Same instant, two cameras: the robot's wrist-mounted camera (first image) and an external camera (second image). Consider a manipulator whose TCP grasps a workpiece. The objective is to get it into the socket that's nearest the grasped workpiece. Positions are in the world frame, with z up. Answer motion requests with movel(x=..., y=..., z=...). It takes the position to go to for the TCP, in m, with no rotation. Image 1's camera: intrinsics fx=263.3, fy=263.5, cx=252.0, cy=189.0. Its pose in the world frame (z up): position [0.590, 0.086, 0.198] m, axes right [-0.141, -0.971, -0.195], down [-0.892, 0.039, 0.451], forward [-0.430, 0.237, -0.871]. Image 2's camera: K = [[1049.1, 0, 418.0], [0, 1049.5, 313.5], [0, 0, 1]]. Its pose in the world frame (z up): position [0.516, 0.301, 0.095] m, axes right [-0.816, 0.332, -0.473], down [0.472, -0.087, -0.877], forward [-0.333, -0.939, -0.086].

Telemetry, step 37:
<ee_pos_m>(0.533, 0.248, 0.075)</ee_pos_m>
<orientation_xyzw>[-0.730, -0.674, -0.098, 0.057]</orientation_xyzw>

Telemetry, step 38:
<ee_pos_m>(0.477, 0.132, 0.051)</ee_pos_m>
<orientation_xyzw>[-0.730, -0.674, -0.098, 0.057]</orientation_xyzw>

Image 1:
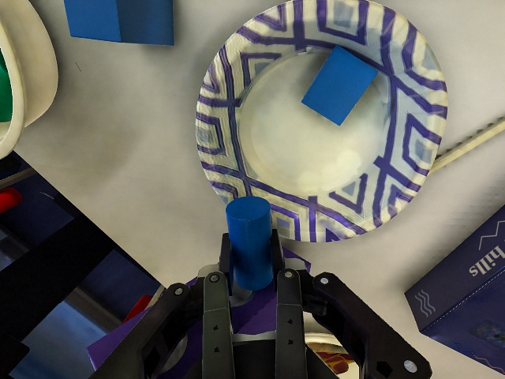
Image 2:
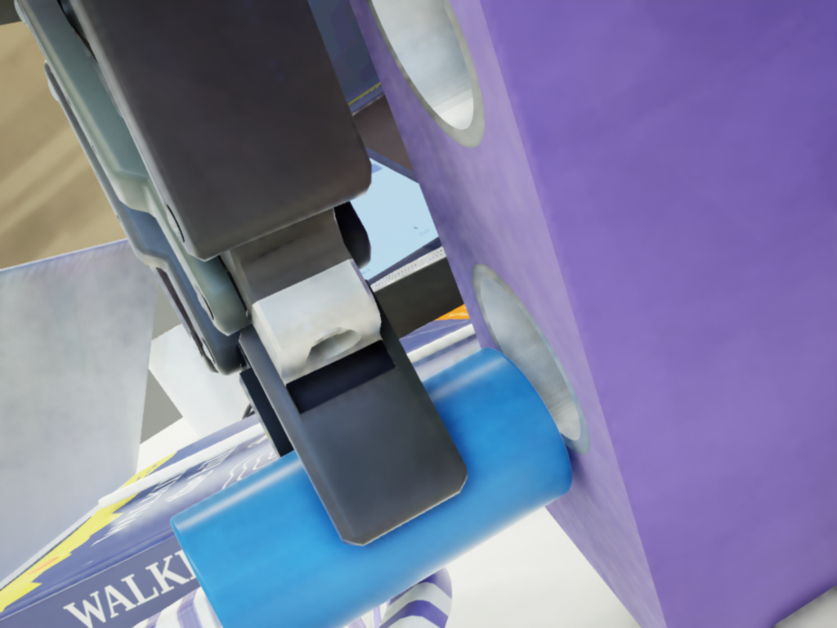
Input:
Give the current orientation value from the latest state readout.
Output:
[-0.730, -0.674, -0.098, 0.057]
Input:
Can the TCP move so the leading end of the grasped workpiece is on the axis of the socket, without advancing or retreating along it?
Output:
movel(x=0.480, y=0.145, z=0.062)
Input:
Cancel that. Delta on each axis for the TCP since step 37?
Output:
(-0.056, -0.116, -0.024)
